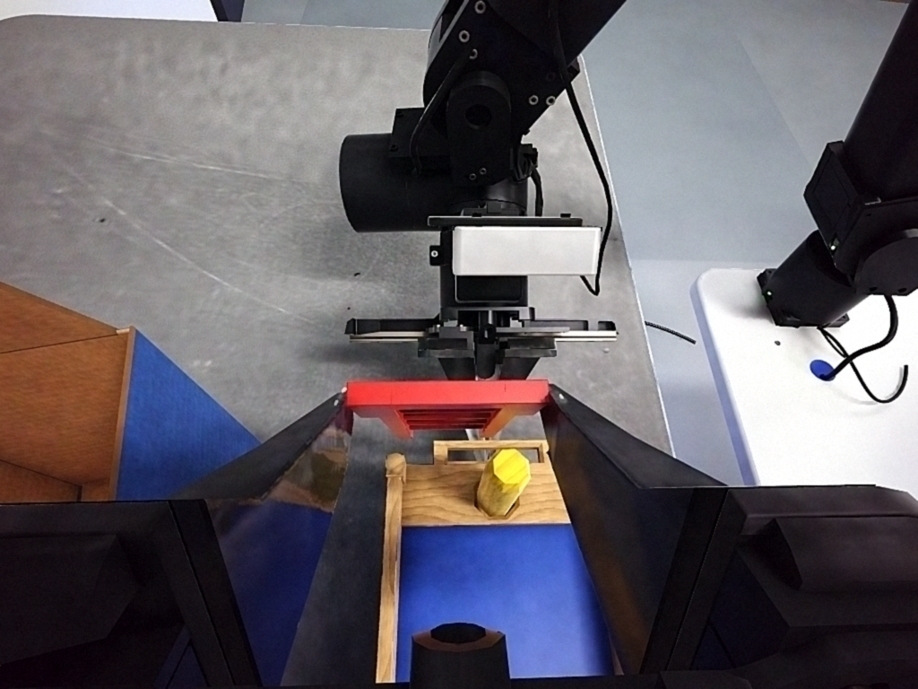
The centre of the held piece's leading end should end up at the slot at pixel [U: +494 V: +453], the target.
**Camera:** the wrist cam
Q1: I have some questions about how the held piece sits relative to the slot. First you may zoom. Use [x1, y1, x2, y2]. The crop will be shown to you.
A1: [270, 260, 630, 620]
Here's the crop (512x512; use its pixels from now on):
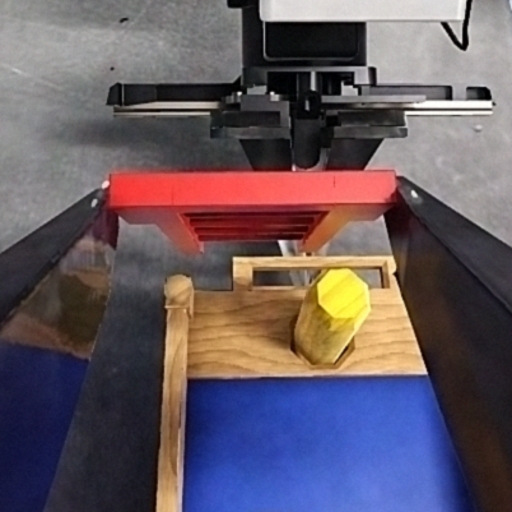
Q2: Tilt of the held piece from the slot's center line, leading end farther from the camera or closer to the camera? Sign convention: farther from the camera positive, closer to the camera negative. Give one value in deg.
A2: +12
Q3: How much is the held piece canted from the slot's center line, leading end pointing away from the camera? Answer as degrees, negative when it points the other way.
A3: +12
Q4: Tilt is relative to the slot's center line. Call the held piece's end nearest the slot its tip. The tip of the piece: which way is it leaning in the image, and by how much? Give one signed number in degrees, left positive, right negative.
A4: 2°
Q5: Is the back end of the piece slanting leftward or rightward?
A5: It slants rightward.
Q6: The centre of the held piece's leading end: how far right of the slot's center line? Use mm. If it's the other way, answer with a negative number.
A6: -26
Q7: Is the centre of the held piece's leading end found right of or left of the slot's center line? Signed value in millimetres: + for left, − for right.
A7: +26
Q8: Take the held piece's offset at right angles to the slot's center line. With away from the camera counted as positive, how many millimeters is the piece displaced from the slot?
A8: 3 mm
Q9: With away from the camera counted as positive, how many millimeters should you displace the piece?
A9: -3 mm
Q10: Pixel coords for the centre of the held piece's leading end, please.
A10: x=250, y=244
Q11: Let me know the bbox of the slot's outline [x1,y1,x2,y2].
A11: [248, 260, 387, 289]
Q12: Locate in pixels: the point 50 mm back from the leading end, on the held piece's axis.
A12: x=251, y=224
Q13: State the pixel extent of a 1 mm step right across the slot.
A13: 2.8
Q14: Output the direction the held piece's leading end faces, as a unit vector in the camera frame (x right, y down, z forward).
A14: [-0.04, 0.30, 0.95]
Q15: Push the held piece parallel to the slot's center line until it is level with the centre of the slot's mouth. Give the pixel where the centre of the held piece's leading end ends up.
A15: x=249, y=254
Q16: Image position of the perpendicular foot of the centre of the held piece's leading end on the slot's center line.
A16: x=321, y=266
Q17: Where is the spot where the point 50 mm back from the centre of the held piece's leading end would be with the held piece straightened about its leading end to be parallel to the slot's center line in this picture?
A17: x=251, y=185
